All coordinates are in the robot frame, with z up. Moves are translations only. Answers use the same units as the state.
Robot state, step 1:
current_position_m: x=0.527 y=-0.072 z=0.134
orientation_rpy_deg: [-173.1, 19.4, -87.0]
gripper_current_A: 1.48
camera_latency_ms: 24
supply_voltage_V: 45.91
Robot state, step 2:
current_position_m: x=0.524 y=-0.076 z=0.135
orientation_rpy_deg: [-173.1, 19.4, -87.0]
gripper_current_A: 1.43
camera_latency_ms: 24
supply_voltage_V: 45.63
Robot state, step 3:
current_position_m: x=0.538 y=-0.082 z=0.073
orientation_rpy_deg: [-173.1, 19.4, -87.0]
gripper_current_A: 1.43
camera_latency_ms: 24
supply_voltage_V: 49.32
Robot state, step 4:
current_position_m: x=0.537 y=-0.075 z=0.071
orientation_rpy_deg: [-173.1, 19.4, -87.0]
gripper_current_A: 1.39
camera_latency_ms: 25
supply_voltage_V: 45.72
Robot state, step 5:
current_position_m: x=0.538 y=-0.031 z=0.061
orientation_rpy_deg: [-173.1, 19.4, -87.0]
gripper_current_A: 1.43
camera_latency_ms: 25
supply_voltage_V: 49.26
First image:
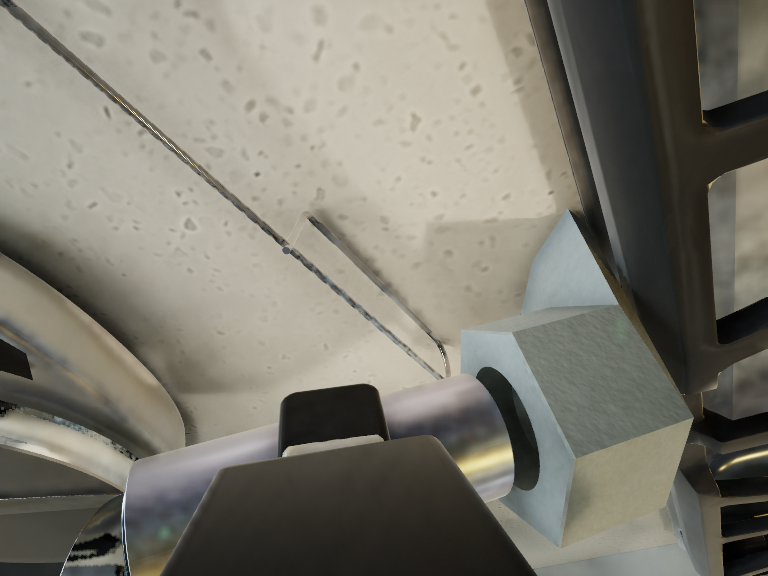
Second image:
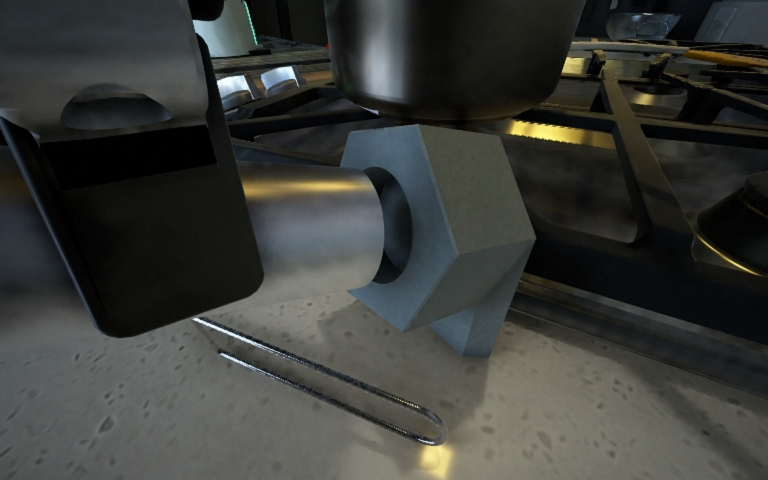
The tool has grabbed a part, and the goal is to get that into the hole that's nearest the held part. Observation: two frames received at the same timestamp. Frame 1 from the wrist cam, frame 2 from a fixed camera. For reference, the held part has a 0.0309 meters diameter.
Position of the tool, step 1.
x=0.527 y=-0.072 z=0.134
